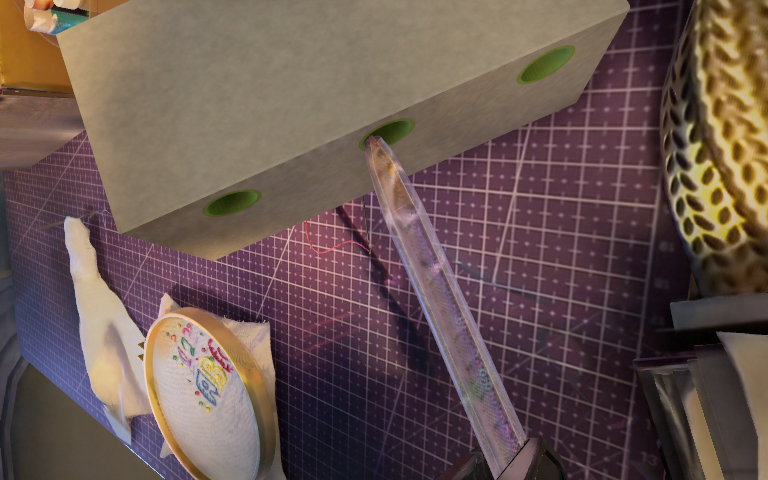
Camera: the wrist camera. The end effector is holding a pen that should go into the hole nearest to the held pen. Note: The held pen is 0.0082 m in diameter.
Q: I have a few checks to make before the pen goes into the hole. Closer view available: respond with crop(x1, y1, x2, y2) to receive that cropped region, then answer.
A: crop(250, 0, 500, 250)
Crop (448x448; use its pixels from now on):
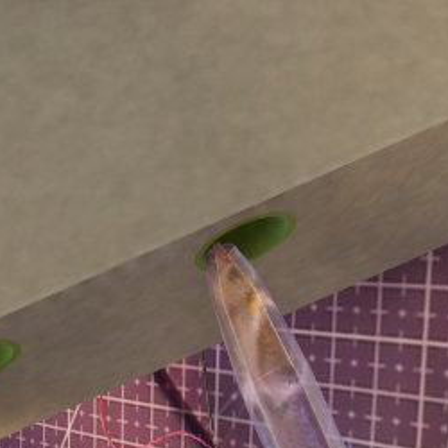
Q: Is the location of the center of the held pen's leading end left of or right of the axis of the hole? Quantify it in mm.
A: 3.3 mm left
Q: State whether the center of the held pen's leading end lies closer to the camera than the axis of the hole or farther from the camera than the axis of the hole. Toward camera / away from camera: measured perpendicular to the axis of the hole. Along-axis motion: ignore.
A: closer
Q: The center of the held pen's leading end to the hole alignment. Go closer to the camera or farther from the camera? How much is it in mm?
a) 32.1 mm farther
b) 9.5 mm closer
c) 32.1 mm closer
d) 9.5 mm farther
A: d
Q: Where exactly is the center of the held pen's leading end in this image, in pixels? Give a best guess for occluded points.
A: (215, 243)
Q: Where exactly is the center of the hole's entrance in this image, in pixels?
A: (245, 242)
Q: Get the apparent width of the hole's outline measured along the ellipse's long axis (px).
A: 93
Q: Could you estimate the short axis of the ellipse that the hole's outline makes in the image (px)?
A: 34
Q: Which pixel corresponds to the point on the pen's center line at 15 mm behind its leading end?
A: (266, 360)
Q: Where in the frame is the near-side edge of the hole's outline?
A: (238, 225)
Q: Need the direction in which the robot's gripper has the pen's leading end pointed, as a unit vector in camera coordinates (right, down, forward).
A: [-0.38, -0.90, 0.19]
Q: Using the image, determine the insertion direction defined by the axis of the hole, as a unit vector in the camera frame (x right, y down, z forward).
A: [-0.38, -0.90, 0.20]
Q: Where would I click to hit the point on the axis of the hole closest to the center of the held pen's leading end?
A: (252, 258)
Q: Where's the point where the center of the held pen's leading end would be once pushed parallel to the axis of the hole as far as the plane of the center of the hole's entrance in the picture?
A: (208, 226)
